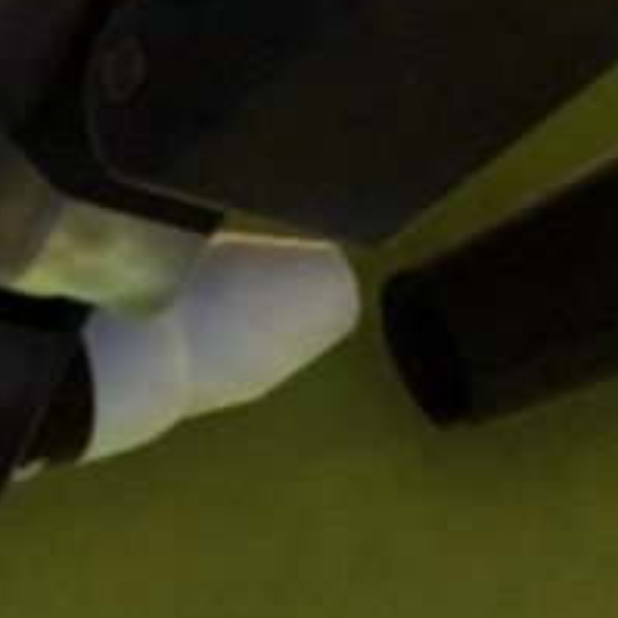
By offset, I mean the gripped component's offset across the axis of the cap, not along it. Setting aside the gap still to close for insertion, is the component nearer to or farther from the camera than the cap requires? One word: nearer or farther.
farther

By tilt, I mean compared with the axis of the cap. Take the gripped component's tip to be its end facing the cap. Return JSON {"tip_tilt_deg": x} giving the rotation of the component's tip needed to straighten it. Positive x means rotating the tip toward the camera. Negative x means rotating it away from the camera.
{"tip_tilt_deg": 8}

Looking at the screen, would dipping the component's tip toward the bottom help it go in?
No

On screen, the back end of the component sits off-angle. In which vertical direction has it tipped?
Up

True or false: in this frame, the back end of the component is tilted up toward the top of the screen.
True

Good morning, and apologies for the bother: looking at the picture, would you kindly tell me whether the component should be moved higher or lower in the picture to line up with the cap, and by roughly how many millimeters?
Lower, by 8 mm

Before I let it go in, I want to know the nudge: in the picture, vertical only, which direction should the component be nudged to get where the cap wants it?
Down
